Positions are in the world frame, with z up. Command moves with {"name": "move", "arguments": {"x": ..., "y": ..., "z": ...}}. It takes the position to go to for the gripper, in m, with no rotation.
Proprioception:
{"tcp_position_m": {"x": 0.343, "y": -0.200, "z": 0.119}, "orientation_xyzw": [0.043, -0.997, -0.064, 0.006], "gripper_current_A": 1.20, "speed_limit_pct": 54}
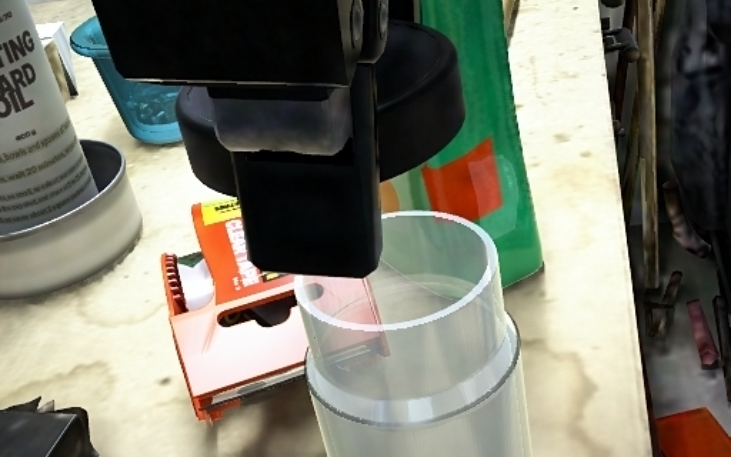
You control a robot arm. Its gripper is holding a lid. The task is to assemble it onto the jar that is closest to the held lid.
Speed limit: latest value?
54%
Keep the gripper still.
{"name": "move", "arguments": {"x": 0.343, "y": -0.200, "z": 0.119}}
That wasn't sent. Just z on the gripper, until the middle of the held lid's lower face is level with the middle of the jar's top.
{"name": "move", "arguments": {"x": 0.343, "y": -0.200, "z": 0.088}}
